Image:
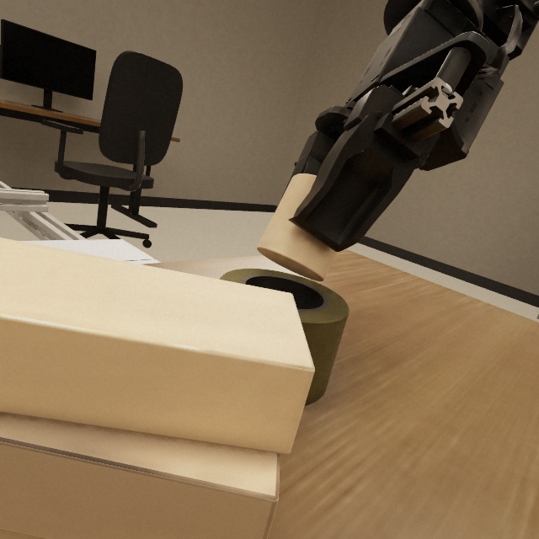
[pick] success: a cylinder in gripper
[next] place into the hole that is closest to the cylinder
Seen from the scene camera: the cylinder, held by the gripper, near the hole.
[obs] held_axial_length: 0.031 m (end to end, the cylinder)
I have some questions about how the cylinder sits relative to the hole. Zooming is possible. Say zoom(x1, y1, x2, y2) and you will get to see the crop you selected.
zoom(180, 190, 340, 350)
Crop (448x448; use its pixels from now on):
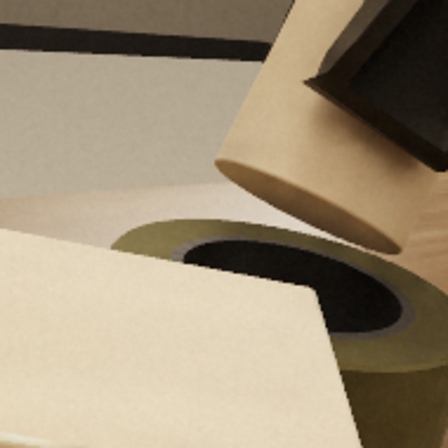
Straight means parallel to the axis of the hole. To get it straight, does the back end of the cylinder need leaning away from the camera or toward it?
Toward the camera
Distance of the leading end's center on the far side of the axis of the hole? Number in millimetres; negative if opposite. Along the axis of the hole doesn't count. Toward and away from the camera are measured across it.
-4.1
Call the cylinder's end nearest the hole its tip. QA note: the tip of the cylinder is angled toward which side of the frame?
Left
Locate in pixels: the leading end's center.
[306, 209]
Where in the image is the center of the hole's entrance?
[292, 282]
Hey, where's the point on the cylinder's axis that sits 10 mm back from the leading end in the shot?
[338, 143]
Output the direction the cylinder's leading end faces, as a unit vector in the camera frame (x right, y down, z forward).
[-0.44, 0.89, -0.10]
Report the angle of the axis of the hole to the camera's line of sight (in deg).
71
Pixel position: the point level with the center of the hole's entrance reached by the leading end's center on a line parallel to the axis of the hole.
[286, 291]
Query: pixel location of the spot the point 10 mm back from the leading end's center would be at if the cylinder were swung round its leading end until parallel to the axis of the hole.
[323, 138]
